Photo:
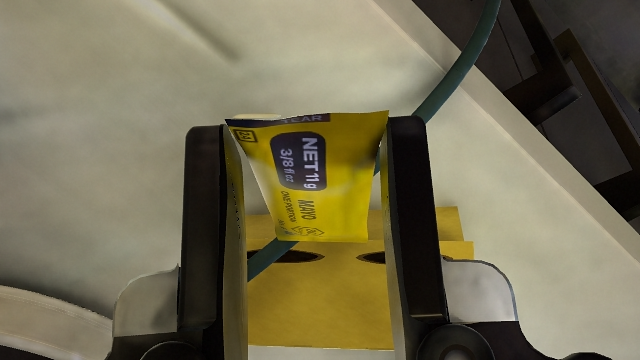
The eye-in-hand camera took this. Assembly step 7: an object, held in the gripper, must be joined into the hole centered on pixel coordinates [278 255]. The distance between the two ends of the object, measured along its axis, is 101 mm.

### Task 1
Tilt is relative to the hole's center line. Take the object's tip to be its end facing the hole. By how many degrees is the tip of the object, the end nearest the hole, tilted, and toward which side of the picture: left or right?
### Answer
6° to the left

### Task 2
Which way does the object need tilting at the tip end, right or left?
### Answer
Right

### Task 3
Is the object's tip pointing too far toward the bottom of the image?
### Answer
Yes

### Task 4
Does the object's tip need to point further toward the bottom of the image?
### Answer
No

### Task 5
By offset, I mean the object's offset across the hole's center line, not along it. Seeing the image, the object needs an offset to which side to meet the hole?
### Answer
The left
